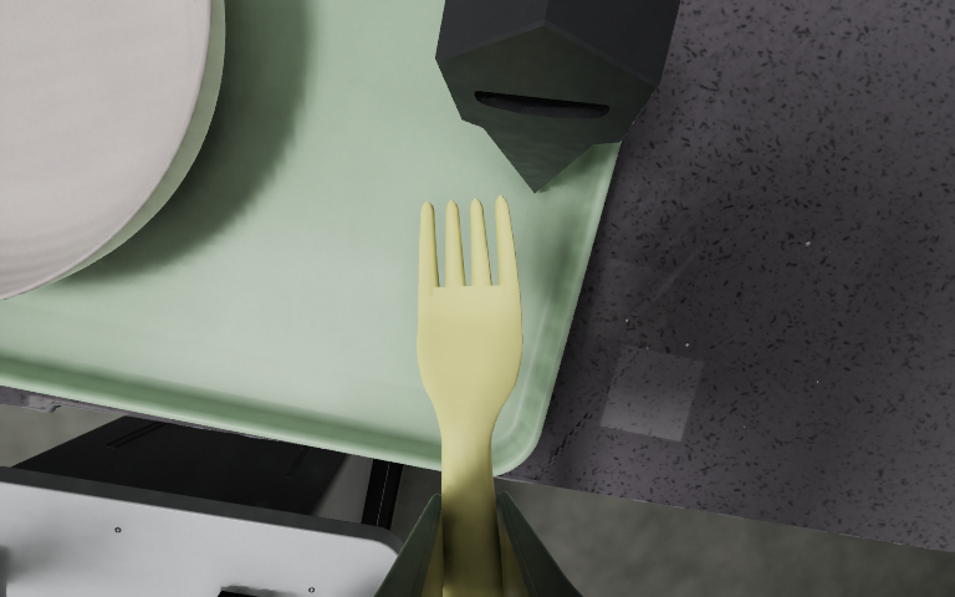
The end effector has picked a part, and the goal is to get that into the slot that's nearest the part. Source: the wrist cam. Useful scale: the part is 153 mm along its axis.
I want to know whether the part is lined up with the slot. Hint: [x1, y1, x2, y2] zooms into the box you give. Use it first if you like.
[300, 0, 820, 520]
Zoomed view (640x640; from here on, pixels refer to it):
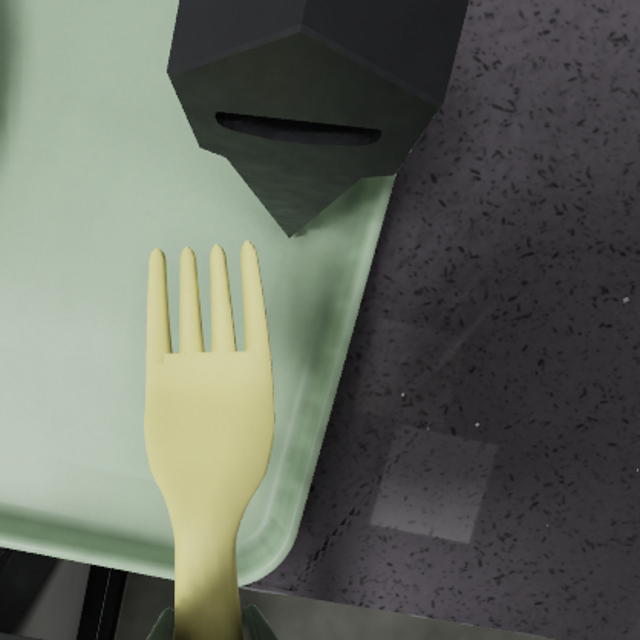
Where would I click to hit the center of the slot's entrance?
[295, 132]
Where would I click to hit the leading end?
[202, 245]
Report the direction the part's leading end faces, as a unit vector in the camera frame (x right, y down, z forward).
[-0.04, -0.99, -0.12]
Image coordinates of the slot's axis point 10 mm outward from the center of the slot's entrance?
[282, 189]
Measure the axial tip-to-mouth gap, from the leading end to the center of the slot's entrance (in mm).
21
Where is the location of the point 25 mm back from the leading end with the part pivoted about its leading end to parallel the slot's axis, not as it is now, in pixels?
[177, 369]
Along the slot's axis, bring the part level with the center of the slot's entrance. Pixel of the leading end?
[224, 133]
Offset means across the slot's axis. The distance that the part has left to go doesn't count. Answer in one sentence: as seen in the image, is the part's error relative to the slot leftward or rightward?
Its error is leftward.
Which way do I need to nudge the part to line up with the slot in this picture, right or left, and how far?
Right, 13 mm
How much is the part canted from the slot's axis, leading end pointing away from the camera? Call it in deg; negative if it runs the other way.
-1.0
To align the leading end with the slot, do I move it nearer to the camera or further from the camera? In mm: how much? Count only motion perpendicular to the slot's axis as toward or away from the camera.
6 mm nearer
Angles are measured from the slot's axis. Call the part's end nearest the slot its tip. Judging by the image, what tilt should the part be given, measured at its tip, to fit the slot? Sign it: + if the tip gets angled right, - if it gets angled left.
14.0°
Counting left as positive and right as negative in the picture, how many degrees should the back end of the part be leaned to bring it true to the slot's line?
14.0°
